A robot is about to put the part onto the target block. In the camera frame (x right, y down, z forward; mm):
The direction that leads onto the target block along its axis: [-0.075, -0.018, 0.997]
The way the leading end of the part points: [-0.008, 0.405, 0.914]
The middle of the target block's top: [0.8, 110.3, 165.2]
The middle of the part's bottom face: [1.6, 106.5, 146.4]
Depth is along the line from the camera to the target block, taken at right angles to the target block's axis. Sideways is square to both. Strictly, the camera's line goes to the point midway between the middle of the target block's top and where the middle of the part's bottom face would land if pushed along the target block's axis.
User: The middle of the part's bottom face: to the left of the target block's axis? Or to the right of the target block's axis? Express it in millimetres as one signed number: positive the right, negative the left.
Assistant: -0.1
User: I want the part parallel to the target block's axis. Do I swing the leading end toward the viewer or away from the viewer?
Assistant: toward
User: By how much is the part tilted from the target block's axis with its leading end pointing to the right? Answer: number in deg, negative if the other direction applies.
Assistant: 1
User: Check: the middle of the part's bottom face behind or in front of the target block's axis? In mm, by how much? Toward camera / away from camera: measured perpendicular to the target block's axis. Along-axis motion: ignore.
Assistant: 4.2 mm in front
